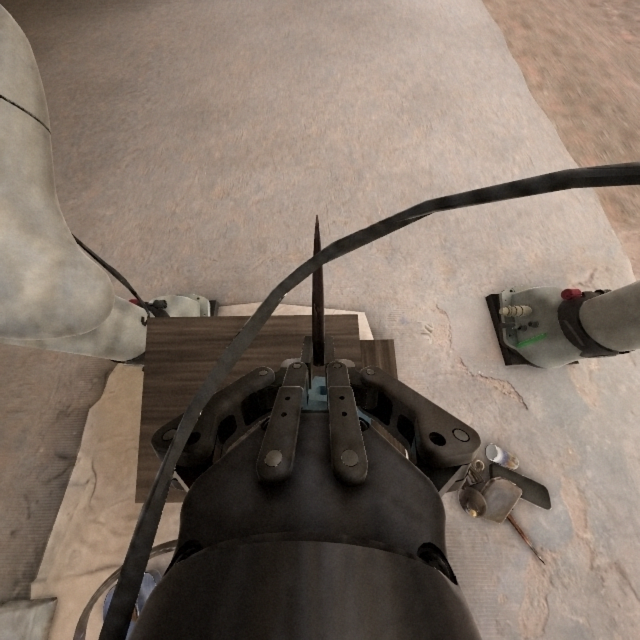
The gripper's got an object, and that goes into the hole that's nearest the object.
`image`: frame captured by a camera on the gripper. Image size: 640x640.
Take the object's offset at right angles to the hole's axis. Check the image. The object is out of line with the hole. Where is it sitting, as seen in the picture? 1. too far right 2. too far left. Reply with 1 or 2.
2
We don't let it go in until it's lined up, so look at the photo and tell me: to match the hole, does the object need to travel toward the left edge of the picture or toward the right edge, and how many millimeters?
Toward the right edge, 3.6 mm
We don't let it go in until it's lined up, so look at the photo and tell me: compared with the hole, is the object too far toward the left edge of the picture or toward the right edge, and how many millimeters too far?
Toward the left edge, 3.6 mm
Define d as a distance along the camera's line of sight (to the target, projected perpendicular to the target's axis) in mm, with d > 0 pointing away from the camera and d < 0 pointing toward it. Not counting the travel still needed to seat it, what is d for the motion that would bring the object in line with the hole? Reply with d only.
5.1
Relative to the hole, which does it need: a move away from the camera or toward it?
away
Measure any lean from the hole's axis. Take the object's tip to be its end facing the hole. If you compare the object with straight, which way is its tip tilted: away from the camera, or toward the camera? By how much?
Away from the camera, 17.4 degrees
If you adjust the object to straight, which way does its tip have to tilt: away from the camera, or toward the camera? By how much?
Toward the camera, 17.4 degrees
